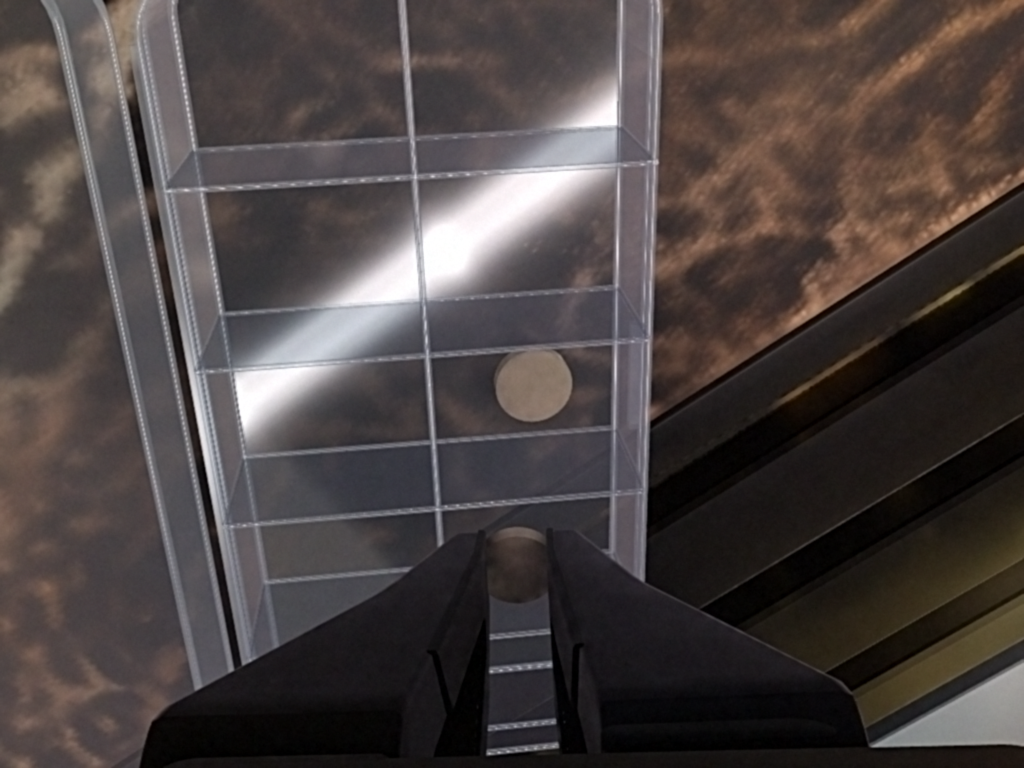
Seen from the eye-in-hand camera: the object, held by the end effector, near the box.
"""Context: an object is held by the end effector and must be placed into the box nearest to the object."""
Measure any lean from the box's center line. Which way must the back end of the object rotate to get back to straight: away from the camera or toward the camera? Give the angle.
Away from the camera, 2°
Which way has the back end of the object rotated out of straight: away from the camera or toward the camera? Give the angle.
Toward the camera, 2°
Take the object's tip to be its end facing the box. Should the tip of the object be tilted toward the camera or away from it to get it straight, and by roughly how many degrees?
Toward the camera, 2°
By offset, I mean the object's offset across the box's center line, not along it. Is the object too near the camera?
Yes
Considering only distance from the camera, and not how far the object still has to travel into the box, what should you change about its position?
Move it farther from the camera
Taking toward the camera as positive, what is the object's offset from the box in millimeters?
4.2 mm
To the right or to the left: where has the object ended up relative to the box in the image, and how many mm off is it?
To the left, 3.6 mm
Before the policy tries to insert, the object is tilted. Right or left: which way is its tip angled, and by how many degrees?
Right, 6 degrees
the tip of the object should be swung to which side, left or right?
left
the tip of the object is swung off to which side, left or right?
right
